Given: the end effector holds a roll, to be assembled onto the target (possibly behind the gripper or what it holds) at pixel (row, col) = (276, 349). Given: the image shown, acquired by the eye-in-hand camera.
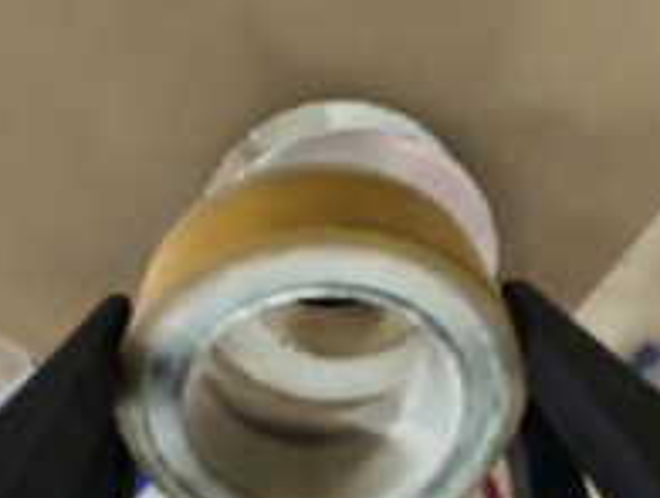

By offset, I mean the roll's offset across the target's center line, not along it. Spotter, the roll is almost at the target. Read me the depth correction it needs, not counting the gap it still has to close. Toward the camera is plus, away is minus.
-5 mm

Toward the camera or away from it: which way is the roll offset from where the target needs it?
Toward

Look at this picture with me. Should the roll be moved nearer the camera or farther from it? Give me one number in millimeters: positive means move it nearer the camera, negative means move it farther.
-5 mm

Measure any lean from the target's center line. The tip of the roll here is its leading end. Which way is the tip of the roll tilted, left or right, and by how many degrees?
Right, 3 degrees

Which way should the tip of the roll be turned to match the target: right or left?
Left

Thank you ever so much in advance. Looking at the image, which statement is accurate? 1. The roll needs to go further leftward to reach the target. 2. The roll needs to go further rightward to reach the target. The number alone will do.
2

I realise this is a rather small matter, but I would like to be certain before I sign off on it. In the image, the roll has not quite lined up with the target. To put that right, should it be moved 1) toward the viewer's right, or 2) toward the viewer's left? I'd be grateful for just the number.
1
